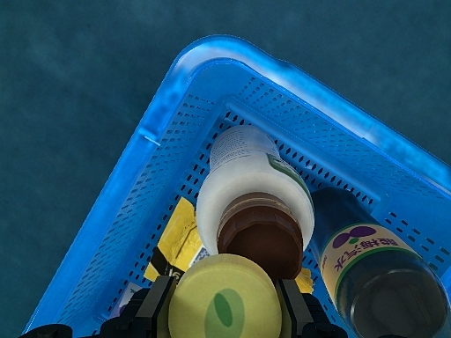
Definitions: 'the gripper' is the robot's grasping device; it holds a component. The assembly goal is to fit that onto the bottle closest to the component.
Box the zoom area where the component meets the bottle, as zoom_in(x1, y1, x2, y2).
zoom_in(110, 78, 370, 338)
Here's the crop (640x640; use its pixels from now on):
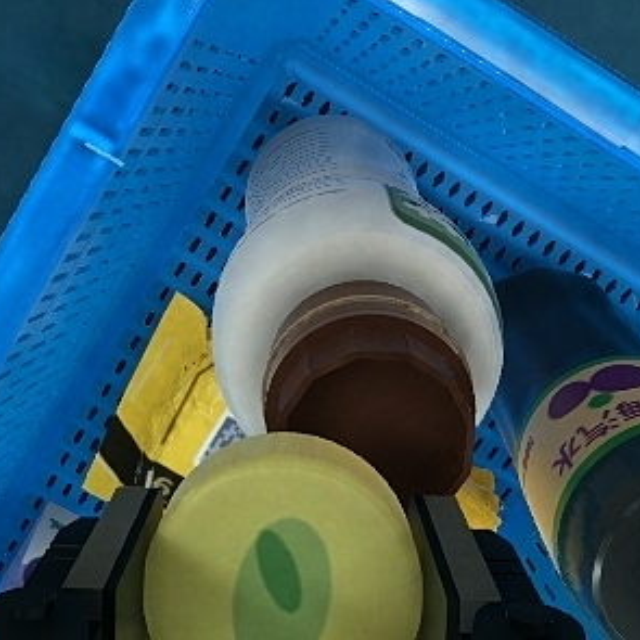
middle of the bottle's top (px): [376, 443]
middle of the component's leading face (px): [284, 556]
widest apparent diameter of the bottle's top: 200 px
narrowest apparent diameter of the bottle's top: 182 px
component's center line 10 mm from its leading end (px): [282, 582]
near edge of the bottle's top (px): [370, 348]
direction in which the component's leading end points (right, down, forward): [0.03, -0.03, 1.00]
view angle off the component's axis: 21°
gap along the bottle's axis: 16 mm
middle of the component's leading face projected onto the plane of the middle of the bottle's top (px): [285, 504]
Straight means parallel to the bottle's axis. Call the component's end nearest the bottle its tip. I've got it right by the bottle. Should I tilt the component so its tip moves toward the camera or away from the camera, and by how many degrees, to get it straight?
Tip toward the camera, 11°
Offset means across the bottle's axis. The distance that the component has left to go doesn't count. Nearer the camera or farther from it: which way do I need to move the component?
Nearer the camera.
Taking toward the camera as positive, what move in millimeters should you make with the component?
10 mm
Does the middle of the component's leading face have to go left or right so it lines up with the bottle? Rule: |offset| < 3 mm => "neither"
right
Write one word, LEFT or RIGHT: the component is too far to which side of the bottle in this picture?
LEFT
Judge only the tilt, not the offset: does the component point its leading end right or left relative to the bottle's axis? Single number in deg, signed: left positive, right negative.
0
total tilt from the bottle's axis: 11°
